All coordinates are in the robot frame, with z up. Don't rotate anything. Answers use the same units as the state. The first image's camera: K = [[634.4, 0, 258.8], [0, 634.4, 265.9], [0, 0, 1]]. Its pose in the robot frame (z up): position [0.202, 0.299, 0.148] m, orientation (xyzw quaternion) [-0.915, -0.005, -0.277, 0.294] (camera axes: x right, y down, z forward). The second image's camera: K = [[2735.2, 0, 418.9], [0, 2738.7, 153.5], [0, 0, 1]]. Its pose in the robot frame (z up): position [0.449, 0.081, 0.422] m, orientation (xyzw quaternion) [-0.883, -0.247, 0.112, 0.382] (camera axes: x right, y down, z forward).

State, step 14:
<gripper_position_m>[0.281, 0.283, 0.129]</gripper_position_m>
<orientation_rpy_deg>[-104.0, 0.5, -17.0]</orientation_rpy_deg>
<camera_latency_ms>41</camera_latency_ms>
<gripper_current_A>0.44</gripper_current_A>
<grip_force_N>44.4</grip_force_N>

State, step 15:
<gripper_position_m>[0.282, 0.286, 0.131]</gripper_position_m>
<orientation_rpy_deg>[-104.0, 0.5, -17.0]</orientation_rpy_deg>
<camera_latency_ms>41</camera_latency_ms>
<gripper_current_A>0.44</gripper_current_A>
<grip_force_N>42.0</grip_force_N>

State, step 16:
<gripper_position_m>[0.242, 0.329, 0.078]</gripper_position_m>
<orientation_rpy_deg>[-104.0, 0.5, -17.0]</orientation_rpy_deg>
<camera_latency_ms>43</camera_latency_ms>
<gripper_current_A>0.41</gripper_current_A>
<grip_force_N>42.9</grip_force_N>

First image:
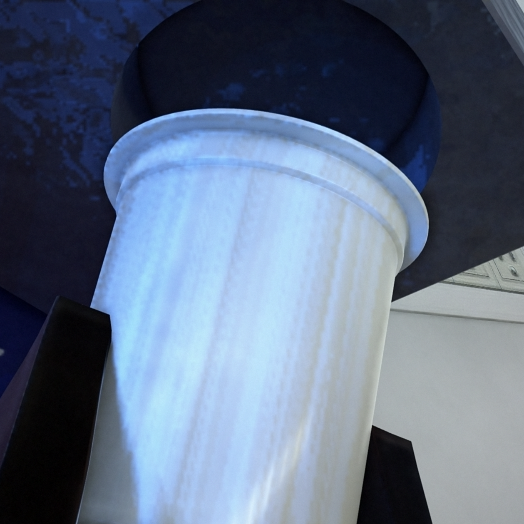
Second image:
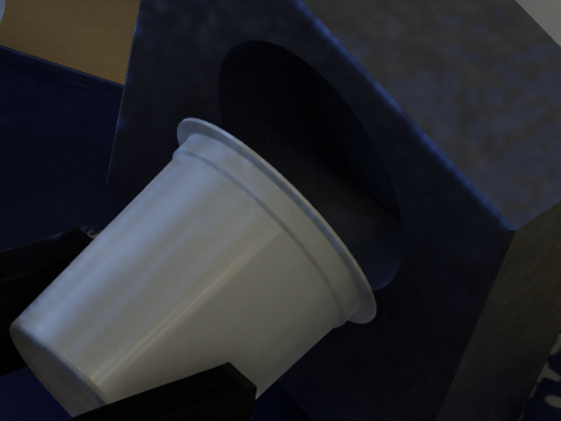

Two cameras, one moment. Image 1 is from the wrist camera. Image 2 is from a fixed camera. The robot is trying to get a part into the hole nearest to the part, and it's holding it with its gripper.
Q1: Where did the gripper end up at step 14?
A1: [0.281, 0.283, 0.129]
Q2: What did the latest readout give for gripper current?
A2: 0.41 A
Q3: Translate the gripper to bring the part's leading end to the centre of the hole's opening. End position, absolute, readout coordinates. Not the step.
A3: [0.242, 0.338, 0.083]
